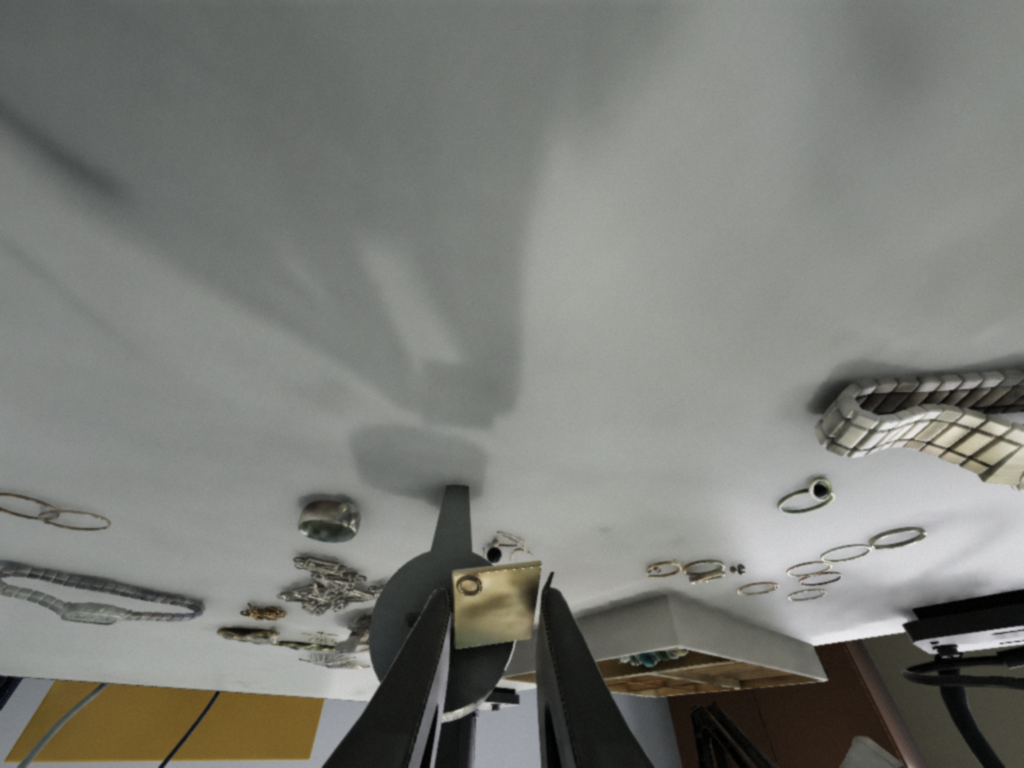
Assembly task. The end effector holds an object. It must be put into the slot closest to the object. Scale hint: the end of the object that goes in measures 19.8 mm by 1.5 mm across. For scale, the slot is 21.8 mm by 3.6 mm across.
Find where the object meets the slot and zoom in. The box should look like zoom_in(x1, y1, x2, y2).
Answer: zoom_in(280, 428, 620, 768)
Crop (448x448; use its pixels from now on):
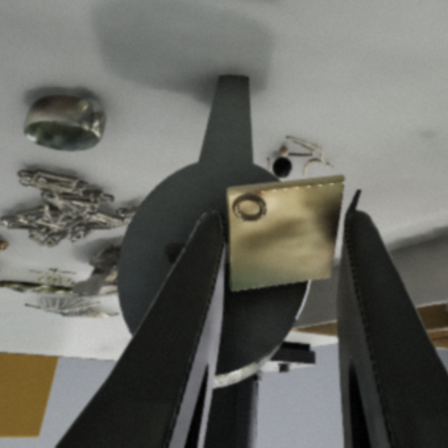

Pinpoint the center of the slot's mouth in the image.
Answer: (217, 253)

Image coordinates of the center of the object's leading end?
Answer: (281, 282)

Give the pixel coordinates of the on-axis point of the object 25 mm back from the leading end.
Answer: (279, 202)

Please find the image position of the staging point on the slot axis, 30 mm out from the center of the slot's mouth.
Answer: (217, 205)

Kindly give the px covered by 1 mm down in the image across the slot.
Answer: 5.6

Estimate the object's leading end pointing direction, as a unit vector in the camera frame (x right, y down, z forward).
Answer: [-0.01, 0.86, 0.52]

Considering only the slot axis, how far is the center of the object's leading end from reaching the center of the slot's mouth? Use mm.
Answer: Unclear from nearly end-on: about 0 to 11 mm. A look from the side would help.

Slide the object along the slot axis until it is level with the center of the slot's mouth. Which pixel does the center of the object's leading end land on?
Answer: (278, 290)

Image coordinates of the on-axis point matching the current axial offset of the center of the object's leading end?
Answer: (217, 243)

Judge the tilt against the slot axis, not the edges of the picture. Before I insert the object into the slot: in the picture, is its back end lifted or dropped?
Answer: Lifted

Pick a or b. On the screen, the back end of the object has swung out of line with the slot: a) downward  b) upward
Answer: b

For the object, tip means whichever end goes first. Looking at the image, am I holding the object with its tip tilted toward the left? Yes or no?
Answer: No

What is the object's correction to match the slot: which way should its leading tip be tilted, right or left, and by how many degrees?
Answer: Left, 6 degrees

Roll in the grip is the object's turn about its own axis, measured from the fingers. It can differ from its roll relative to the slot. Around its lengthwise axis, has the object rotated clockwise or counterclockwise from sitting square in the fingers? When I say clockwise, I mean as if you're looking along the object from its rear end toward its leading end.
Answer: counterclockwise

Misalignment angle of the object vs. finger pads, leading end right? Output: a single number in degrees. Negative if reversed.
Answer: +3

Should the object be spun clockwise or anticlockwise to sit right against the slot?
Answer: clockwise

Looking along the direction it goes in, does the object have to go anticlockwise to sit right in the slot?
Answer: No

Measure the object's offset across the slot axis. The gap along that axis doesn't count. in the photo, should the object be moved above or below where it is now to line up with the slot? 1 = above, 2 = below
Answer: 1

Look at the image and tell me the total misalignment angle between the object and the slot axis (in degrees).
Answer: 16°
